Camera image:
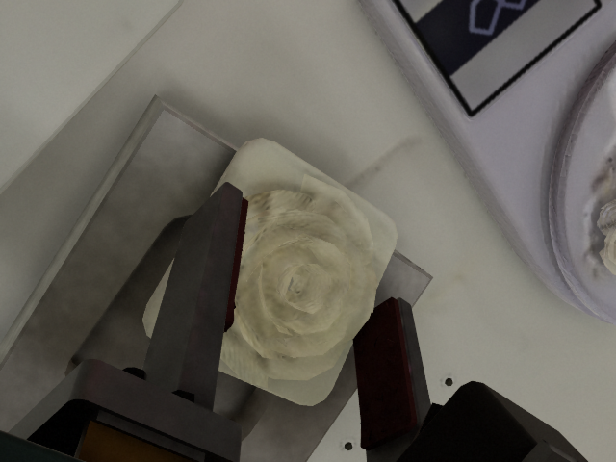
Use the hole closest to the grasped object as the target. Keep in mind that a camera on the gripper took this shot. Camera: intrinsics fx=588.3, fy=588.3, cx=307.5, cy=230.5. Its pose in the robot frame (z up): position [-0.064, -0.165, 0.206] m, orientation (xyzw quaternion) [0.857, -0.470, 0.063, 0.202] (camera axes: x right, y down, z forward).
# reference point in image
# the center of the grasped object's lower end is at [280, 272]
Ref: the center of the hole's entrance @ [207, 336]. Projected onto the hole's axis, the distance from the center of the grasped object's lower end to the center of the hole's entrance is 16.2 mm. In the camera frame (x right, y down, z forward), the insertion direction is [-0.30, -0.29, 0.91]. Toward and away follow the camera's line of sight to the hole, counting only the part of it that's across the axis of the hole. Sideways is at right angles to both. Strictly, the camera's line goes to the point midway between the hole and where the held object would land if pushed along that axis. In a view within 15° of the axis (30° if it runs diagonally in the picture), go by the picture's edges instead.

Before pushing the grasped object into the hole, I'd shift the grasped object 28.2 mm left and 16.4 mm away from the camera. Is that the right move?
No. Tilt the grasped object's rear end 16.2° left and 8.2° away from the camera, pivoting on its leading end. Then make that move, and slide it straight in.
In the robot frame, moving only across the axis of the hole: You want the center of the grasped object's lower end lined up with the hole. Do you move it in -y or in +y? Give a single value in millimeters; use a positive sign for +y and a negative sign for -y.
1.9
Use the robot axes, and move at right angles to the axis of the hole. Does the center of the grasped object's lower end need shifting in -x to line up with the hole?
yes
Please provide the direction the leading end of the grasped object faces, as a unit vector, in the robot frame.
[-0.31, 0.04, -0.95]
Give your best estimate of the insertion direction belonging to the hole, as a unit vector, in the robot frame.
[0.00, 0.00, -1.00]
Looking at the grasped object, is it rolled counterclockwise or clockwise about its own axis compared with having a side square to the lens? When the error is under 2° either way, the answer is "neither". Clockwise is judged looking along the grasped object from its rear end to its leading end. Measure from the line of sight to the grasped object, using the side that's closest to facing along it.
clockwise
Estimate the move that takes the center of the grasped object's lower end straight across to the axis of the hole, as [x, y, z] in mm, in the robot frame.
[-32.6, 1.9, 0.0]
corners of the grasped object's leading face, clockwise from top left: [242, 119], [399, 225], [316, 412], [130, 331]
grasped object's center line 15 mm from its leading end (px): [305, 277]
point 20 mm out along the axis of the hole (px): [217, 367]
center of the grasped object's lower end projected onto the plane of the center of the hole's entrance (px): [267, 254]
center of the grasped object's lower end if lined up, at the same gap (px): [215, 361]
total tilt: 18.2°
